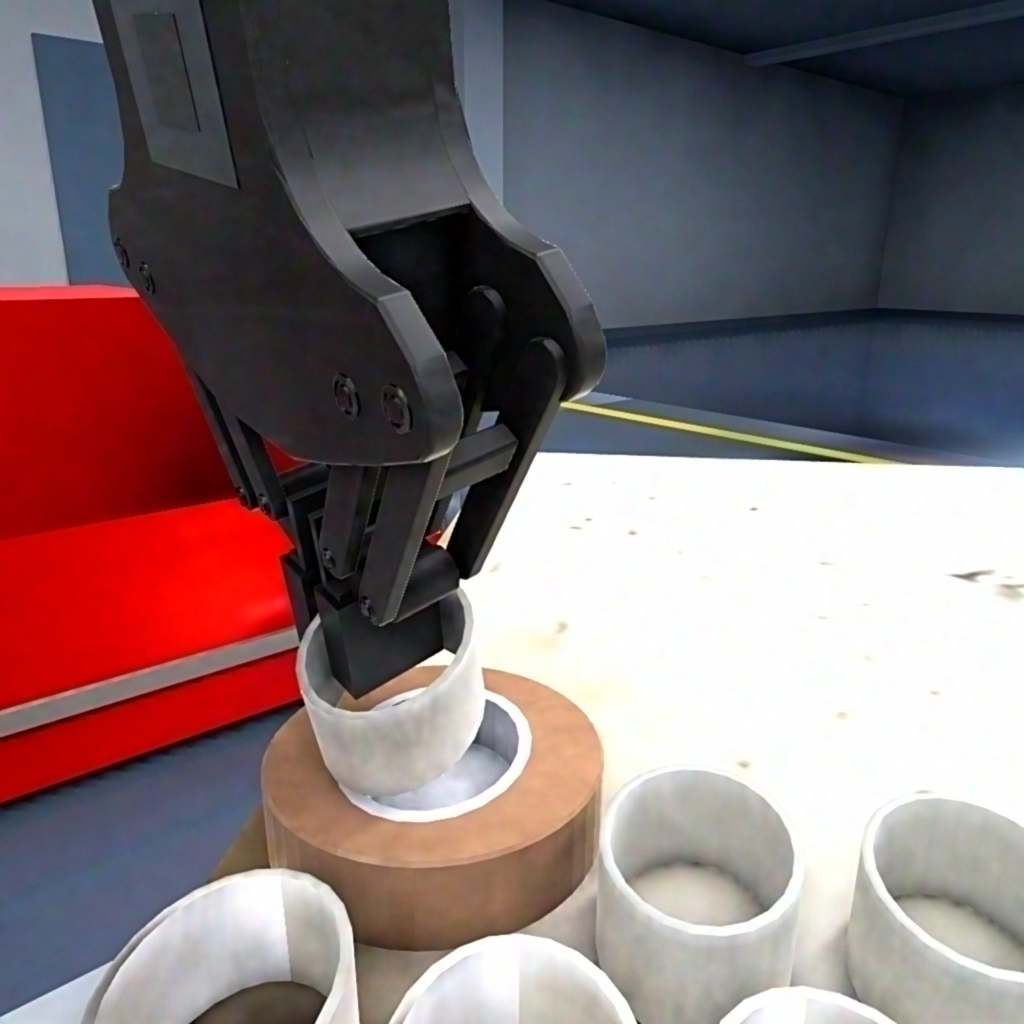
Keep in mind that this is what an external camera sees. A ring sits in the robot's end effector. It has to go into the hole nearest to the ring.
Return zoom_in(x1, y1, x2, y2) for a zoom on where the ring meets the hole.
zoom_in(160, 540, 550, 930)
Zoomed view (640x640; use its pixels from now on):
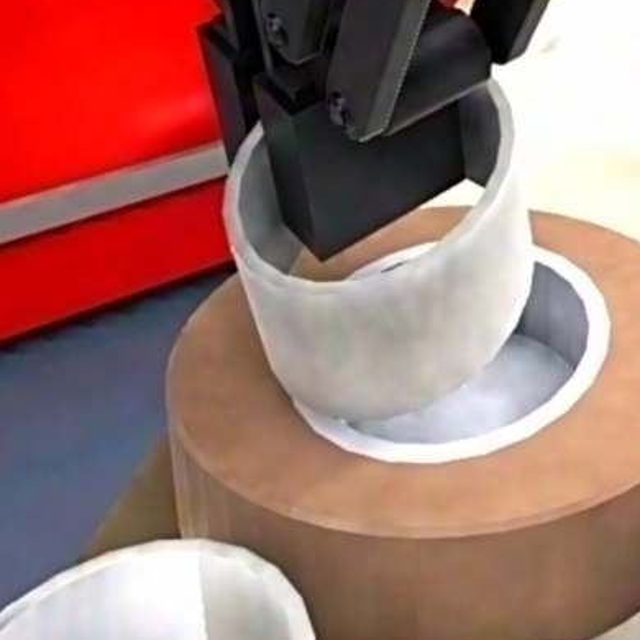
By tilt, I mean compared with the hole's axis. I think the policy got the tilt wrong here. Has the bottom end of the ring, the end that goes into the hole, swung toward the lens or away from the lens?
away
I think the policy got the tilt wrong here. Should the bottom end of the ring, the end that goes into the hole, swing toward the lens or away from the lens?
toward
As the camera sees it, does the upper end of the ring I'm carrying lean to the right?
No
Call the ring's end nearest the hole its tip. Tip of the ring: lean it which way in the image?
Left
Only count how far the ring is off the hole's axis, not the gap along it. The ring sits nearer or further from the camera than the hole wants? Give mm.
Further, 2.5 mm.
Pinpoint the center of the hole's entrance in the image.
(452,334)
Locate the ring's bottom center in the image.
(401,282)
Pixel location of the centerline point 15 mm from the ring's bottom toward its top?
(377,178)
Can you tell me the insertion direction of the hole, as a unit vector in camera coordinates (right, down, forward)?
[0.00, 0.95, 0.30]
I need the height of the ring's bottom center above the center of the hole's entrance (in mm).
5.1 mm
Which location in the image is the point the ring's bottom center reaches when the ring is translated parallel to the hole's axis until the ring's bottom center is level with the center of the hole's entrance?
(402,324)
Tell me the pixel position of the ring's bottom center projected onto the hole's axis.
(450,292)
